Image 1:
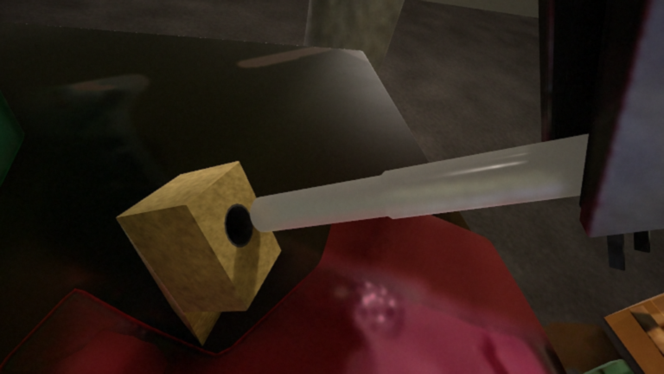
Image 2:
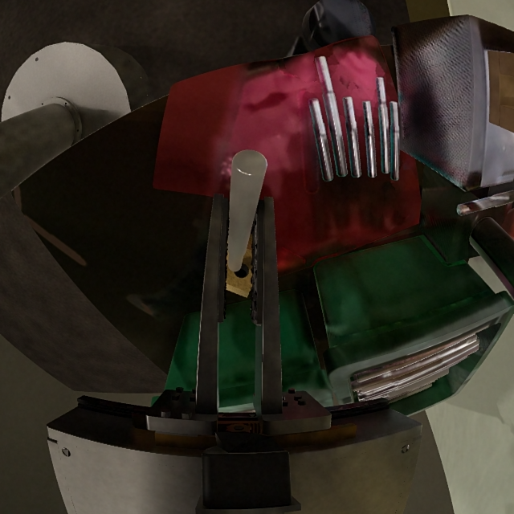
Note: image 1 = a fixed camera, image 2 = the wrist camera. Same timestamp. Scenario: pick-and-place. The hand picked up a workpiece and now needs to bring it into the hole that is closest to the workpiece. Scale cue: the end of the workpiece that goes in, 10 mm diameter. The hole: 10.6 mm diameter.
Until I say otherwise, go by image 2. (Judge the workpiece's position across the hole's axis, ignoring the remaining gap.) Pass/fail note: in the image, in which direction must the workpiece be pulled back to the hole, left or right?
Right
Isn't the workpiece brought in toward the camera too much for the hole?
No
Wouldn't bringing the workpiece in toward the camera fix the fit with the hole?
Yes
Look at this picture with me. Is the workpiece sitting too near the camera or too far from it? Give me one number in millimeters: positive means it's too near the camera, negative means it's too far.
-2 mm
